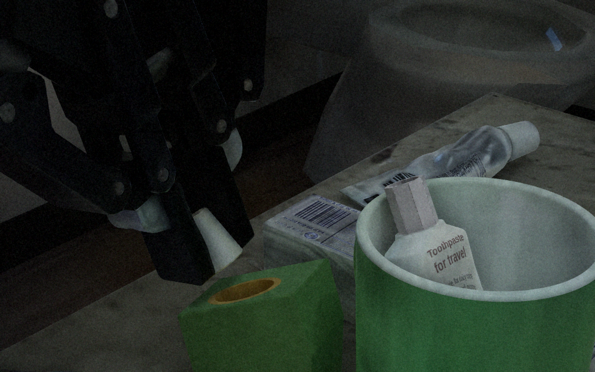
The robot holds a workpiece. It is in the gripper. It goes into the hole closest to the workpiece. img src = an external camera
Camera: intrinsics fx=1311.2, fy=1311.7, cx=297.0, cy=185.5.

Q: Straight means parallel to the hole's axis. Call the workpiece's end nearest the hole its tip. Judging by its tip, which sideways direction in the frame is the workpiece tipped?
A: Right
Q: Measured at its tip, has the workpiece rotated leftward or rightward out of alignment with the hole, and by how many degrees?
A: Rightward, 20°
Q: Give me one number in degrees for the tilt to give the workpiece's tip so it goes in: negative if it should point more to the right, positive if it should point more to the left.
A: +20°
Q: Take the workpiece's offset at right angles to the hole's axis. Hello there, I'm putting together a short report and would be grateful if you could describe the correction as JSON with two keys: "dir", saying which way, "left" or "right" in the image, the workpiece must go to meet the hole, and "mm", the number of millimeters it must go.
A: {"dir": "right", "mm": 4.7}
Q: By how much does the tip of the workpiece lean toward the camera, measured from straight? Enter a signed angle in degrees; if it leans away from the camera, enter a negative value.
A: 3°
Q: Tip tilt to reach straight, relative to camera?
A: 3° away from the camera.
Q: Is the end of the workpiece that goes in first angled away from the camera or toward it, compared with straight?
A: toward
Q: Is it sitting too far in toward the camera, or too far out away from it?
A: Too far out away from it
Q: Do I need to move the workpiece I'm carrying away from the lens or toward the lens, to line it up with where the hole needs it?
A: I need to move it toward the lens.
